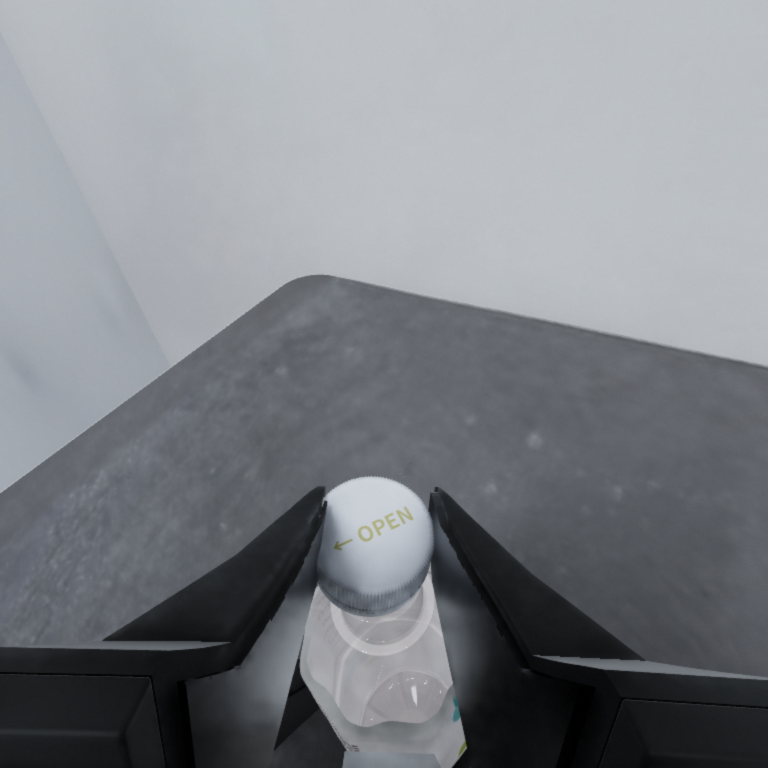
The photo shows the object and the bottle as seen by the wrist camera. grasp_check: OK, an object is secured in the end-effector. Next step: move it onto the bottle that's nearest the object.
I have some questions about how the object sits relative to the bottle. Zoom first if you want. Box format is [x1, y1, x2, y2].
[290, 480, 470, 660]
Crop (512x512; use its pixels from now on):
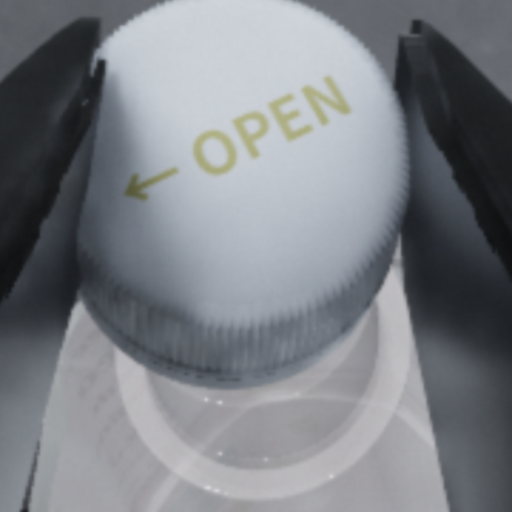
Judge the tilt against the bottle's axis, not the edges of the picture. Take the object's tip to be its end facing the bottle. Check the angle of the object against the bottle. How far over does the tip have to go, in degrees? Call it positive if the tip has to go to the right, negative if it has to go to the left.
+8°
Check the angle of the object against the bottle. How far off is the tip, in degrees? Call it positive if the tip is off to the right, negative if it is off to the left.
-8°
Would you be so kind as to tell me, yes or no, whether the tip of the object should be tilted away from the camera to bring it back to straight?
No
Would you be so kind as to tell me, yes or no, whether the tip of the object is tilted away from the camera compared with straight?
Yes
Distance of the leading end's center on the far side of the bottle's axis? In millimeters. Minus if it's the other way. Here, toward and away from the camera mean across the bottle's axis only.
0
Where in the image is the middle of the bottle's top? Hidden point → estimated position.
[249, 273]
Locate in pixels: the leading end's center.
[228, 214]
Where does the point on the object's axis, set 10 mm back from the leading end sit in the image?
[232, 165]
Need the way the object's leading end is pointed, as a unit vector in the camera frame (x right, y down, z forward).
[-0.06, 0.69, 0.72]
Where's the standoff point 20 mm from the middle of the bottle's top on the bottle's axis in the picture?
[224, 169]
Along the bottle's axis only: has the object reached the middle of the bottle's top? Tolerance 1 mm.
no
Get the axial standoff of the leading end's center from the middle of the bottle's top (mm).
12
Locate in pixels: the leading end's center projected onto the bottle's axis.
[234, 211]
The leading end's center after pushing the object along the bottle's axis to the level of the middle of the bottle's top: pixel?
[243, 276]
